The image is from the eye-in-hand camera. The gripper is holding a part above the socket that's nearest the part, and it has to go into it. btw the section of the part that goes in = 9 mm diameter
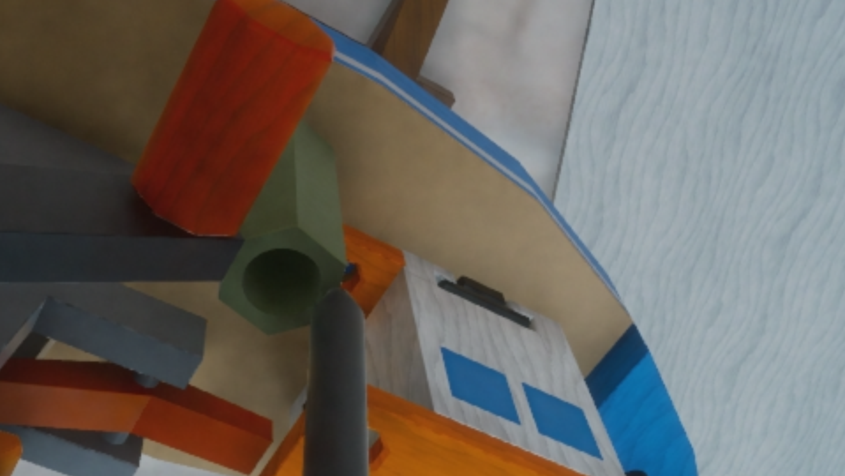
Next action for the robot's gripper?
Tilt the part's rear end 3 deg right, pivoting on its leading end. Shift the part 9.5 mm left and 2.4 mm toward the camera. Then push it straight in.
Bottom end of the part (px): (337, 296)
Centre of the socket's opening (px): (282, 282)
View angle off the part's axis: 33 deg
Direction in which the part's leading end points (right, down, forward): [0.02, -0.53, 0.85]
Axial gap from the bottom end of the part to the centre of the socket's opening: 1.7 mm
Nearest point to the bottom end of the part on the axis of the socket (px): (282, 288)
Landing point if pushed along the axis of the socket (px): (337, 291)
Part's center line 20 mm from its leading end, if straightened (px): (344, 367)
